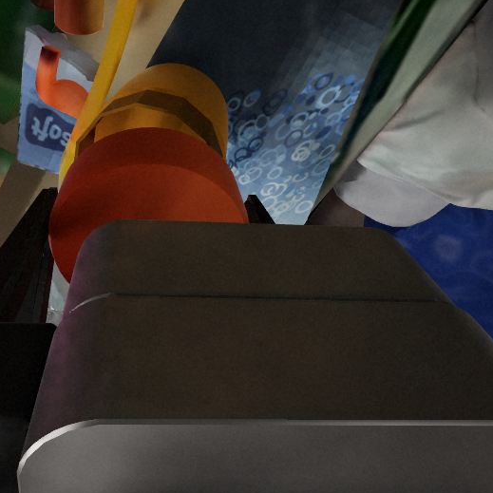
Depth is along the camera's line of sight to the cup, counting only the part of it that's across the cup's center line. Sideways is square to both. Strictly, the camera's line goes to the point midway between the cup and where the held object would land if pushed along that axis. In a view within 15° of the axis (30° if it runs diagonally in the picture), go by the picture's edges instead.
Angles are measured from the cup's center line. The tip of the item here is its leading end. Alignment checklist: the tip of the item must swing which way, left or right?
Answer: right
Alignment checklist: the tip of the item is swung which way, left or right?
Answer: left
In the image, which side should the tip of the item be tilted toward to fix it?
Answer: Right
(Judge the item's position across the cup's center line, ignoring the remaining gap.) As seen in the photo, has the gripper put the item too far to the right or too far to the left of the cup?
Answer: It has put it too far to the right.
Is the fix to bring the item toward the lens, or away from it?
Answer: Toward the lens, 5 mm.
